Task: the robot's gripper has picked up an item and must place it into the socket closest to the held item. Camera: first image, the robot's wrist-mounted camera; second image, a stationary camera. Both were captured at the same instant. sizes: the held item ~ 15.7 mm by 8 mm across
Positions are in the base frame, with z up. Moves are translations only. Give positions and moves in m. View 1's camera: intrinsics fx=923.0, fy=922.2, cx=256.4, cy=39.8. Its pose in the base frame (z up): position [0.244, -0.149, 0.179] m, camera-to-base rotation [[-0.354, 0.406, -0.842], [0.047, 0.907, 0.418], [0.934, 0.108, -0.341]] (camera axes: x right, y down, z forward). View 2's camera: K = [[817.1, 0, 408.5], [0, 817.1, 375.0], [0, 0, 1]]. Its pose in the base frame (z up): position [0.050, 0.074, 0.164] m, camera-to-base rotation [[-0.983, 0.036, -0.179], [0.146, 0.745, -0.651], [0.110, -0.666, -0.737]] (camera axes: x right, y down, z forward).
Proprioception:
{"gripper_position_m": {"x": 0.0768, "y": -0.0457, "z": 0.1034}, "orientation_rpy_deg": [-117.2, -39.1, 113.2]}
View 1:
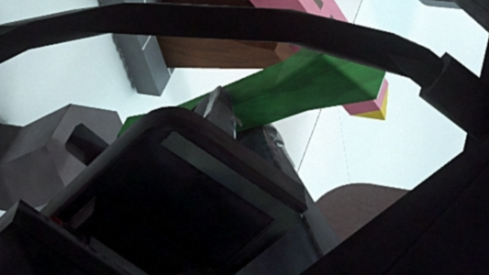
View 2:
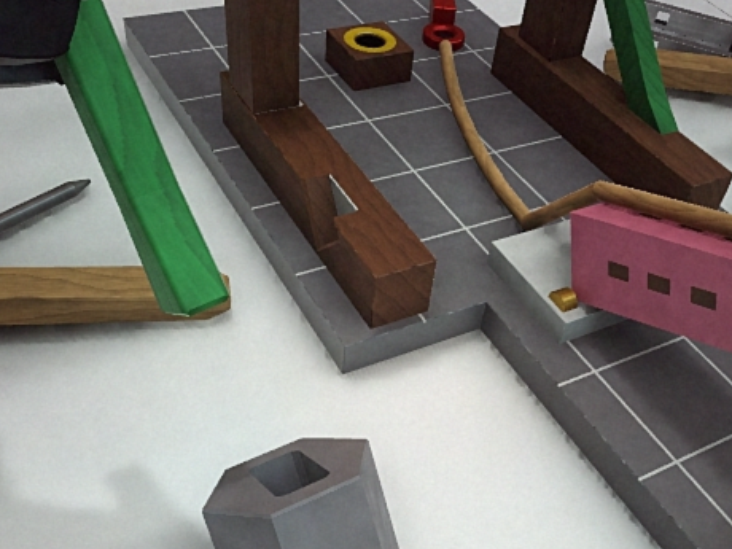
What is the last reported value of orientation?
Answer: [-117.2, -39.1, 113.2]
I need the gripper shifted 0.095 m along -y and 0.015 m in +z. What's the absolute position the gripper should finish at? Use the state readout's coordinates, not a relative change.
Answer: {"x": 0.0768, "y": -0.1407, "z": 0.1184}
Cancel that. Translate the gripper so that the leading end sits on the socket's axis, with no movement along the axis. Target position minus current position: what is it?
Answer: {"x": -0.0056, "y": -0.0018, "z": 0.0006}
